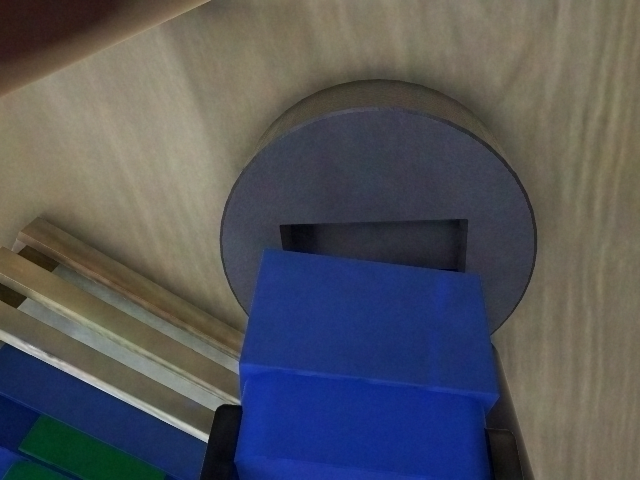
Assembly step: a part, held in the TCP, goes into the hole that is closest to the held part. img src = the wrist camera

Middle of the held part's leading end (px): [364, 294]
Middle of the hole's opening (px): [373, 261]
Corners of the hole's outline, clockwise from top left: [279, 224], [468, 218], [463, 297], [290, 299]
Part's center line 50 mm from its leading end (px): [358, 457]
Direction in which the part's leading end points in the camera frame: [0.08, -0.71, 0.70]
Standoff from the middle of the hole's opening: 28 mm
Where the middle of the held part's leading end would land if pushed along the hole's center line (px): [366, 247]
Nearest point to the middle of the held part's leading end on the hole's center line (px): [372, 310]
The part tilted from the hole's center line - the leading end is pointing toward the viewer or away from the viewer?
Toward
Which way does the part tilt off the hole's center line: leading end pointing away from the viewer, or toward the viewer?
Toward
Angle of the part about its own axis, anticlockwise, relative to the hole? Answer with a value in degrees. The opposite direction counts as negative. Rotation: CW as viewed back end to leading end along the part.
-11
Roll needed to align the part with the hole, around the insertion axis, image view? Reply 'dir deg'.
ccw 11
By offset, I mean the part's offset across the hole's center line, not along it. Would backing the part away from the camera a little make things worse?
No
